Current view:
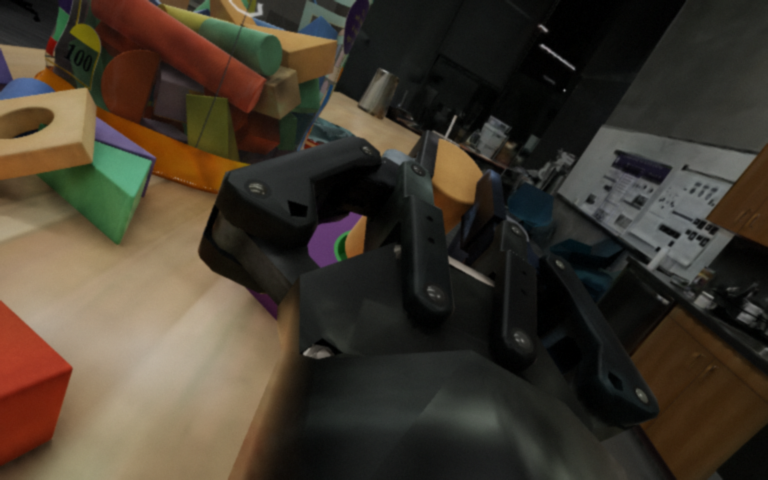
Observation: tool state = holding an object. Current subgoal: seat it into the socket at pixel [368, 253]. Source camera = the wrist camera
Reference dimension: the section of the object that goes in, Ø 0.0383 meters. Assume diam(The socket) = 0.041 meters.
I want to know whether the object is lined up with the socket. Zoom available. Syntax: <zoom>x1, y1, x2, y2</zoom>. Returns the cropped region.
<zoom>240, 20, 640, 420</zoom>
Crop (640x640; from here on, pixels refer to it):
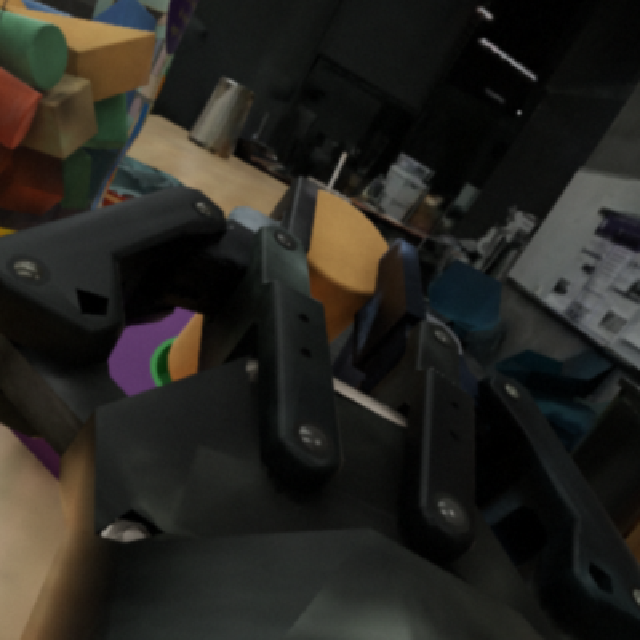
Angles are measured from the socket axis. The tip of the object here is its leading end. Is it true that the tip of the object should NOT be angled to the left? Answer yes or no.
yes
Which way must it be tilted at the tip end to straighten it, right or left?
right
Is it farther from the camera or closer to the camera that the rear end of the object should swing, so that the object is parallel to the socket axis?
Farther
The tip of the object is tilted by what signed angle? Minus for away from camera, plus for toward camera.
-6°
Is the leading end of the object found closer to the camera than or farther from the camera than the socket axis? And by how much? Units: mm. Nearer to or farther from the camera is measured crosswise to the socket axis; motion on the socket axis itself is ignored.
25.7 mm closer
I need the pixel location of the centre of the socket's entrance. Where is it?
(205, 373)
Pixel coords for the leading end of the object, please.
(215, 375)
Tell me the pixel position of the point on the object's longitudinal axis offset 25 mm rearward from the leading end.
(250, 337)
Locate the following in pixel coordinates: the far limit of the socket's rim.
(216, 342)
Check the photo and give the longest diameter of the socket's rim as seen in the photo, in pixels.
100
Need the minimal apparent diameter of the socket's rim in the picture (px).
68
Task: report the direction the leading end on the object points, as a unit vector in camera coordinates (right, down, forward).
[-0.48, 0.53, 0.70]
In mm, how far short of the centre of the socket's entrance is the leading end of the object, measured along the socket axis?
24.7 mm
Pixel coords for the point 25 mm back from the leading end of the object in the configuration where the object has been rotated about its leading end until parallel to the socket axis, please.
(234, 323)
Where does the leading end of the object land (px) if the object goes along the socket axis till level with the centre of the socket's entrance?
(199, 420)
